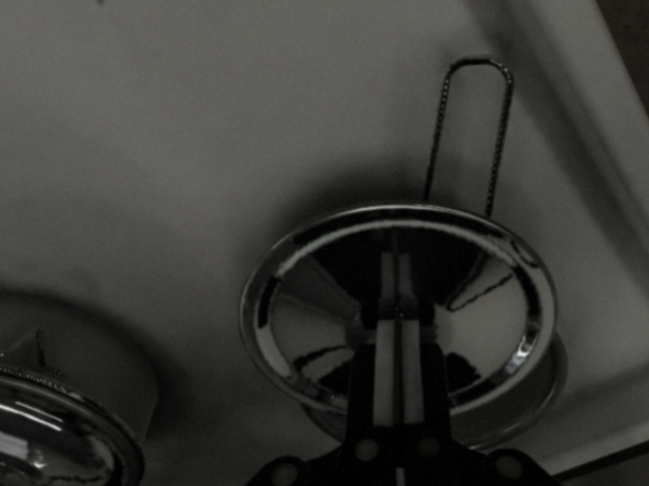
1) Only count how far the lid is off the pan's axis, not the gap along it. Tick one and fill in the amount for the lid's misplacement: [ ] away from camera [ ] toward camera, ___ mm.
Toward camera, 35.2 mm
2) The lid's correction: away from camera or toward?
Away from the camera.
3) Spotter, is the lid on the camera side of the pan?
Yes
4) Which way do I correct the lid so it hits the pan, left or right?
right
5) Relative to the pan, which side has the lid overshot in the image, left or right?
Left
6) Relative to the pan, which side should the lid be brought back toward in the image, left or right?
Right
